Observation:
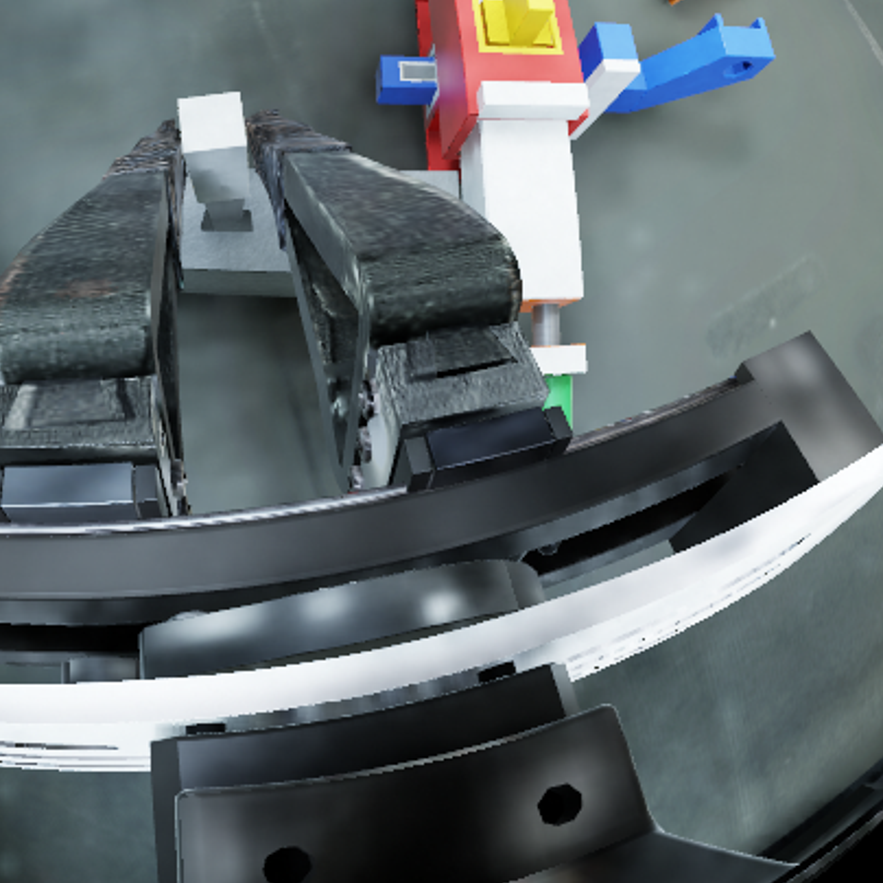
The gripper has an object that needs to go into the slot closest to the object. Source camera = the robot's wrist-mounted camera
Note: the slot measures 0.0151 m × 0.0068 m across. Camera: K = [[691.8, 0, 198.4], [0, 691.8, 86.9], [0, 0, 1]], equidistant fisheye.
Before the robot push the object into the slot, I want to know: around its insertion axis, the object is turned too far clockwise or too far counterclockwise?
Too far counterclockwise

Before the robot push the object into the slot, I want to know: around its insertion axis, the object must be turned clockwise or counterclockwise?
Clockwise

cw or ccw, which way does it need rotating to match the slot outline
cw

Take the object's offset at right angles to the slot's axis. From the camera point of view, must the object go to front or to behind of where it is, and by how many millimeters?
To front, 2 mm

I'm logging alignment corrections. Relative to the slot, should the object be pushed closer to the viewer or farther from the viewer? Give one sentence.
It should be pushed closer to the viewer.

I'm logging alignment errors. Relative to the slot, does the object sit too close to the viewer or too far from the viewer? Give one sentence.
It sits too far from the viewer.
